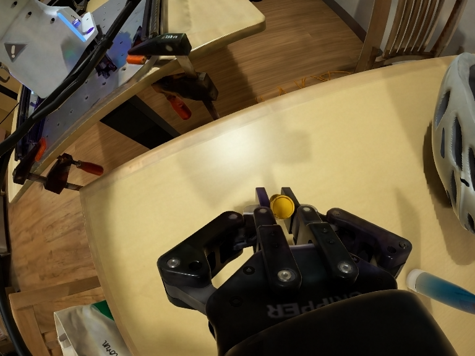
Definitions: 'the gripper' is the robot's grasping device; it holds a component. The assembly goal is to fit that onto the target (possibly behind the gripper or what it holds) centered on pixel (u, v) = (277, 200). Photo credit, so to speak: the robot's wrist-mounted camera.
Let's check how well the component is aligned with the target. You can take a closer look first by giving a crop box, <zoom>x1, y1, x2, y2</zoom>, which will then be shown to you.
<zoom>230, 170, 330, 270</zoom>
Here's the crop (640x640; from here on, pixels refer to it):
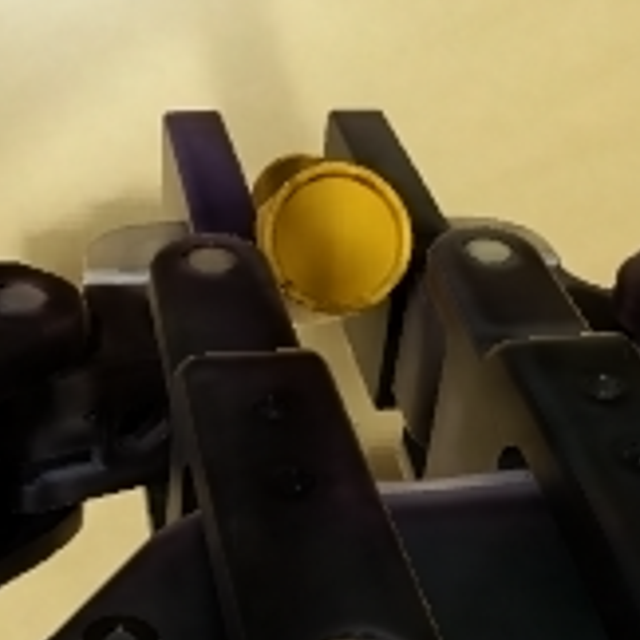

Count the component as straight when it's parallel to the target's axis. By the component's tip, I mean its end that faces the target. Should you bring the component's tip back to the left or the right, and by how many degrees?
The right, 9.5°

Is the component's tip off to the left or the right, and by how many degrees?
The left, 9.5°

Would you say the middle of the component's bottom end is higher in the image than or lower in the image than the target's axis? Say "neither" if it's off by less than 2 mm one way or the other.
Lower

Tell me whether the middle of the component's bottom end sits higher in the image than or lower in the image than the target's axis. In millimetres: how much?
Lower, 8.3 mm

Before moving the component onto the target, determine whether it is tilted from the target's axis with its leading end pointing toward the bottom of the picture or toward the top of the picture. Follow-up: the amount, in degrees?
Down, 5.7°

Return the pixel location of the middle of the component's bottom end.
[309, 256]

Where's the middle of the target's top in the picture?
[303, 198]

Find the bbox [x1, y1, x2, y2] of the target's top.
[261, 155, 346, 240]

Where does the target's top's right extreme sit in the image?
[346, 197]

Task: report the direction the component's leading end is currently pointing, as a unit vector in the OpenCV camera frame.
[-0.01, 0.27, 0.96]

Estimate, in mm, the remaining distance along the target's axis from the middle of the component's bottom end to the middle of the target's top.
Unclear when looking along the axis: probably 20 to 39 mm. A side view would help.

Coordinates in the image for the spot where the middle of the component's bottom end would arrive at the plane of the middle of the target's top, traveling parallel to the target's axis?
[300, 259]

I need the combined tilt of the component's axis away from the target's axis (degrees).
11.1°
